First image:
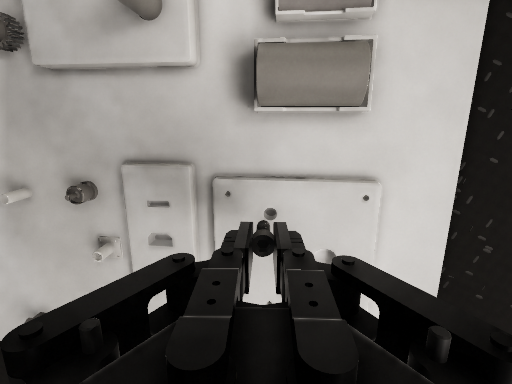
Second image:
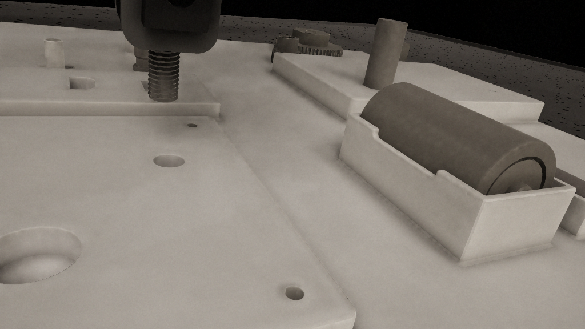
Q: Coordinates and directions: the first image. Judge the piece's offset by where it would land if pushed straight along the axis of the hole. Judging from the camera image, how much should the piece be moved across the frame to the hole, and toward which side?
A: 2.4 mm toward the right

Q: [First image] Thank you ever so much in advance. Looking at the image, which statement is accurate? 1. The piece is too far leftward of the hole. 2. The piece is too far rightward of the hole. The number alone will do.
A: 1

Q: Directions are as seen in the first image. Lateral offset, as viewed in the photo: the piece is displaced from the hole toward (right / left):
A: Left

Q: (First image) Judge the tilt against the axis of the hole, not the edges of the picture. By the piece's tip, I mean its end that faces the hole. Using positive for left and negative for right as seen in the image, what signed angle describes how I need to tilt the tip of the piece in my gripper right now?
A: -5.0°

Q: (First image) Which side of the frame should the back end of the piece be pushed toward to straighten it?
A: Left

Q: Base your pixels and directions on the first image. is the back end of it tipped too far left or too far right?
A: right

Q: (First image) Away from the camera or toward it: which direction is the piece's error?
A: Away from the camera.

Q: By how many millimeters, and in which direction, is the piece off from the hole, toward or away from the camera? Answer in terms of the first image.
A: 2.2 mm away from the camera
